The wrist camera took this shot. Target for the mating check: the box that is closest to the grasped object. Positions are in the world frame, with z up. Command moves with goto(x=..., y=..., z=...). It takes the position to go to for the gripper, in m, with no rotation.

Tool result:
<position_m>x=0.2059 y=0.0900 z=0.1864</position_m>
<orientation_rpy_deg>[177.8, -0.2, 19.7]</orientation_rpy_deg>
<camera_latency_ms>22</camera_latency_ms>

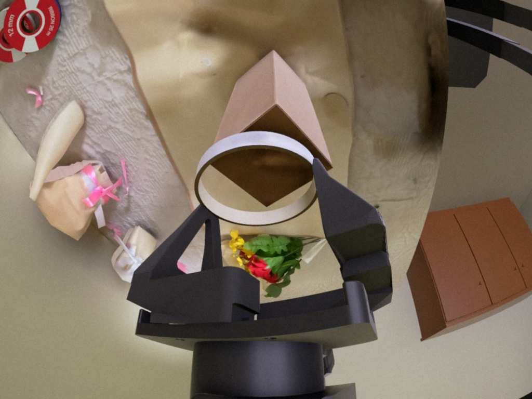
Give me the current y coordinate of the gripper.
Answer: 0.0900
